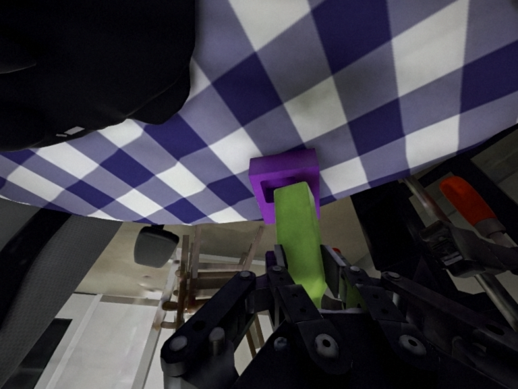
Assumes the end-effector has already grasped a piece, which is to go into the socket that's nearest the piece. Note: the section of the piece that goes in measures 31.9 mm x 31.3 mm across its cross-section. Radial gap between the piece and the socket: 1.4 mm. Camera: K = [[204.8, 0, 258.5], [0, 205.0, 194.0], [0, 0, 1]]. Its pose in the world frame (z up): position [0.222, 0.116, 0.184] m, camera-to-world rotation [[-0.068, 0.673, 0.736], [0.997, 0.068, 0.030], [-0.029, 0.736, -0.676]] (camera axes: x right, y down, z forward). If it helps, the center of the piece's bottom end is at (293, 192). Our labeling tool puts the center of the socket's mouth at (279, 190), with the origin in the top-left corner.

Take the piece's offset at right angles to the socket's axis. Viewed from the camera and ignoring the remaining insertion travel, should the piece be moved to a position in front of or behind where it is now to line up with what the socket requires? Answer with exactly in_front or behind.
behind
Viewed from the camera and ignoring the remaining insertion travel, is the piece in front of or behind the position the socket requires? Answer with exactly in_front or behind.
in_front
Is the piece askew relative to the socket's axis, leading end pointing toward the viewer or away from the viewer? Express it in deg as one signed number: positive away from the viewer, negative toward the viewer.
-11
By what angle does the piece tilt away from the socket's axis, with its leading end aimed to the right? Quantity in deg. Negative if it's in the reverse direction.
-1
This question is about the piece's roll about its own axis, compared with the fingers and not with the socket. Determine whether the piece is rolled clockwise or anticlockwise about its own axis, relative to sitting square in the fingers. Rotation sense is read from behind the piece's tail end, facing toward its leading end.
anticlockwise
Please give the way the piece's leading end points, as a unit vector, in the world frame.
[-0.19, -0.06, -0.98]
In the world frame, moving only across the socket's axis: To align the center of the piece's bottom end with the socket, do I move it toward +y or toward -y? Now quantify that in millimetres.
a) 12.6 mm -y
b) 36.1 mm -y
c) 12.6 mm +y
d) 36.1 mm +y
a
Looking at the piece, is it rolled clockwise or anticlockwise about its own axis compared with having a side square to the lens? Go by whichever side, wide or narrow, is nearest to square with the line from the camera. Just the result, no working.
anticlockwise
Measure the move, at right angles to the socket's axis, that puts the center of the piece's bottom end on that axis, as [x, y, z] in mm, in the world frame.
[6.1, -12.6, 0.0]
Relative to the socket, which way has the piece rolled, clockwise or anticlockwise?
anticlockwise
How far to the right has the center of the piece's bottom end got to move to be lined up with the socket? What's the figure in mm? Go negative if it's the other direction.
-13.6
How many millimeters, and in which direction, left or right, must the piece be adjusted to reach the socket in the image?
13.6 mm, left
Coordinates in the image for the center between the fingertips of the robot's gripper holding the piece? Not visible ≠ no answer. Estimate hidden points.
(300, 256)
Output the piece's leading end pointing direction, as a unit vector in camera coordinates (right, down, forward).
[-0.02, -0.85, 0.52]
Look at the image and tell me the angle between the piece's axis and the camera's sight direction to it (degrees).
59°
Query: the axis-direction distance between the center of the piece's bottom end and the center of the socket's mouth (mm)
6.7 mm
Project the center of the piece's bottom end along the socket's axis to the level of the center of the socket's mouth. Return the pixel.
(293, 187)
